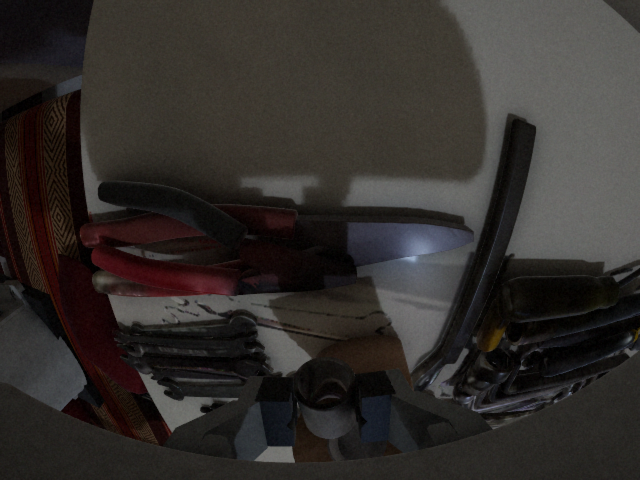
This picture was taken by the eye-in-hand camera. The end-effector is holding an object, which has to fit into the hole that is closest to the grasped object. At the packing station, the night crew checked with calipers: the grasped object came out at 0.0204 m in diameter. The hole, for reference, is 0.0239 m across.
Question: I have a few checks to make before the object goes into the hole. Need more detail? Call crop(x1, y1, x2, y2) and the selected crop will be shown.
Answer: crop(270, 300, 450, 480)
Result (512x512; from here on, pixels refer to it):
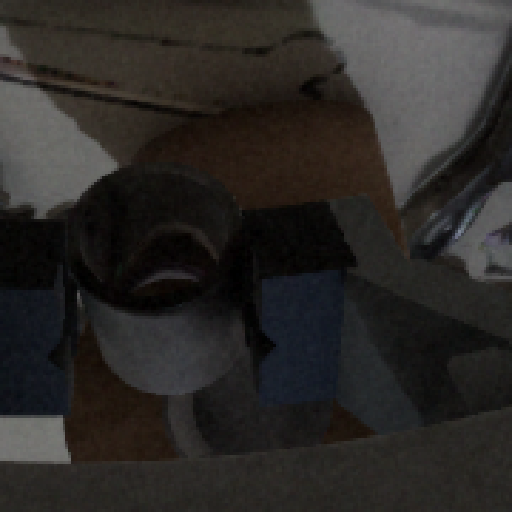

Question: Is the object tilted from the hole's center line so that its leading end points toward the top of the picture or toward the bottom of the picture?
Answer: down

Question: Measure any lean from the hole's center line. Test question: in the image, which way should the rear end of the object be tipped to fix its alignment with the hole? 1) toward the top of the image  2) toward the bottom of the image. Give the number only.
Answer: 2

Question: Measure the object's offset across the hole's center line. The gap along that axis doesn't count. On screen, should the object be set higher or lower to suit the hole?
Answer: lower

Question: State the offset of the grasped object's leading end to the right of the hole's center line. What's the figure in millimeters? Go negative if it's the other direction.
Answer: -7.0

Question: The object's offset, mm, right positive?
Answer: -7.0 mm

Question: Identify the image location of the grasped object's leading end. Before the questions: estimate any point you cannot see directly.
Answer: (172, 329)

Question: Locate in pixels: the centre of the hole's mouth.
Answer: (245, 406)

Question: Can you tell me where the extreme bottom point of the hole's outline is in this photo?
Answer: (247, 480)

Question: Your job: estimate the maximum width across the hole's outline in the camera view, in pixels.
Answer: 158 px

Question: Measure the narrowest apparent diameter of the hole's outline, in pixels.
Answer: 147 px

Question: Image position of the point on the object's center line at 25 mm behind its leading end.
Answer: (154, 237)

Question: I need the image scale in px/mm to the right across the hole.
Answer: 6.7

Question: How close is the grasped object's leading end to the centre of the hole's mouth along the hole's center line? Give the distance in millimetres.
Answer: Unclear when looking along the axis: roughly 9 to 23 mm. A look from the side would settle it.

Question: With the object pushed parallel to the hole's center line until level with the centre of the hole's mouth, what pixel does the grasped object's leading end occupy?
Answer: (198, 334)

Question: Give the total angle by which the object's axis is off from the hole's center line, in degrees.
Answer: 24°
